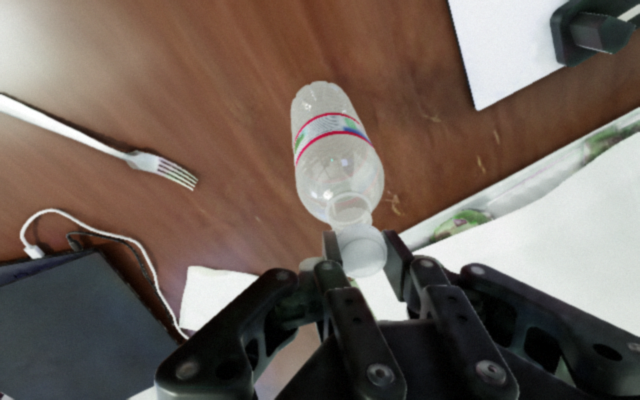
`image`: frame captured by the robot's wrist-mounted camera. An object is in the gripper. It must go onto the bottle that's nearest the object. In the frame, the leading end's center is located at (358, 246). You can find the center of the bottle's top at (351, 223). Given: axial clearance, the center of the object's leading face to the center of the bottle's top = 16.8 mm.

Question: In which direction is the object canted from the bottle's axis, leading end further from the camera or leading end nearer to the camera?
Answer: further
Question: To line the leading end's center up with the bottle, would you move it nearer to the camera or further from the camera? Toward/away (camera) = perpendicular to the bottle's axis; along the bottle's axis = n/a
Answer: nearer
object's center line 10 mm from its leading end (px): (361, 256)
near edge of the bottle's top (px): (347, 208)
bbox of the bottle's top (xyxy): [331, 207, 372, 239]
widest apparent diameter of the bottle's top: 42 px
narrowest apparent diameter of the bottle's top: 31 px
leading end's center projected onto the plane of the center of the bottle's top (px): (352, 226)
